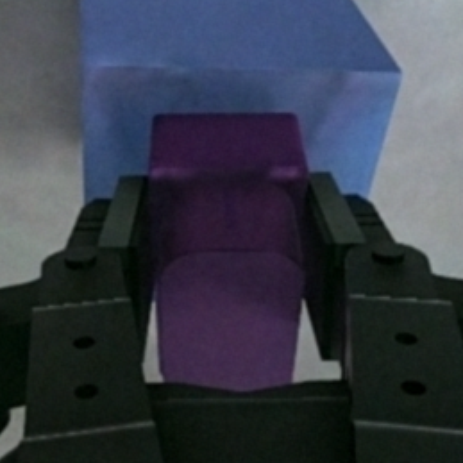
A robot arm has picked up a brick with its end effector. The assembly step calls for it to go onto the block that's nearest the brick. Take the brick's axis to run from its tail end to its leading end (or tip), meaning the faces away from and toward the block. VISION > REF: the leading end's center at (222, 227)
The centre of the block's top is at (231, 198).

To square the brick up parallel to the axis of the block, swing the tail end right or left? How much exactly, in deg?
7° right
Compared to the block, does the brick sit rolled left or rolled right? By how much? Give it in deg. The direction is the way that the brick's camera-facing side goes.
5° left
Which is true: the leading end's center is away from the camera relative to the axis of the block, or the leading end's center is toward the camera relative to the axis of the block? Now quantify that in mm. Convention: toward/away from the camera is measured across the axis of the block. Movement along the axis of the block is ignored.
3.2 mm away
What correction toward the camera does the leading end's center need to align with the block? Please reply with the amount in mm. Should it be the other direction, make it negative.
3.2
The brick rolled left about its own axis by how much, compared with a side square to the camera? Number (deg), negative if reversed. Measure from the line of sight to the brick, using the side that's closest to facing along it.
-3
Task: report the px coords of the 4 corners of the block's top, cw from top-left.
(80, 65), (408, 66), (342, 296), (84, 307)
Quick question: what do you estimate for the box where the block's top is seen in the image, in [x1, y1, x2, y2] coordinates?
[80, 65, 408, 307]
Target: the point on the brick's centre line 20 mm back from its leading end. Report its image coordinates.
(225, 292)
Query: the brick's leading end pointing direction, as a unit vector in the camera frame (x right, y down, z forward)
[0.00, -0.61, 0.79]
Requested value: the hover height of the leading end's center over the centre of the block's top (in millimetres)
5.5
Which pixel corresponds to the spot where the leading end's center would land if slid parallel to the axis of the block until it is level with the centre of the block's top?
(218, 211)
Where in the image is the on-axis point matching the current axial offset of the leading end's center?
(235, 213)
